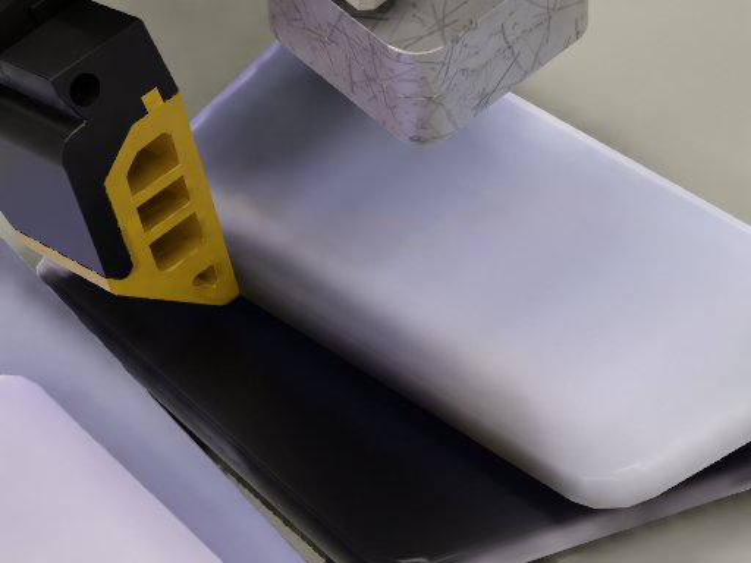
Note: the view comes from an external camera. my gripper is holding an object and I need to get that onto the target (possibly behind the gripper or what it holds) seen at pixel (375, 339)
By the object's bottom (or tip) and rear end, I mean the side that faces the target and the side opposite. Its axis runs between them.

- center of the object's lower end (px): x=450, y=260
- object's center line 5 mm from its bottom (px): x=443, y=240
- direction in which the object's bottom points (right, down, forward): [0.28, 0.75, 0.61]
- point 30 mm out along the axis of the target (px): x=355, y=208
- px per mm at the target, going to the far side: 3.0
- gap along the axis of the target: 12 mm
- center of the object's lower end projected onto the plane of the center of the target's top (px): x=456, y=310

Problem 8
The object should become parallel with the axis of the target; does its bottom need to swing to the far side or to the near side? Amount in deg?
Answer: near side, 4 degrees

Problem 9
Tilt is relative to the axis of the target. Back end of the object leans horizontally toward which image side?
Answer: Left

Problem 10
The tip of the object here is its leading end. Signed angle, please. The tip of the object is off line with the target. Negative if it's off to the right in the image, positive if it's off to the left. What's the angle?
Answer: -9°

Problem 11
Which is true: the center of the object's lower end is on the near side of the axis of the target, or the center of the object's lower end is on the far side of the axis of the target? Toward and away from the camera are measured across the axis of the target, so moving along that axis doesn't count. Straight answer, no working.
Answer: far side
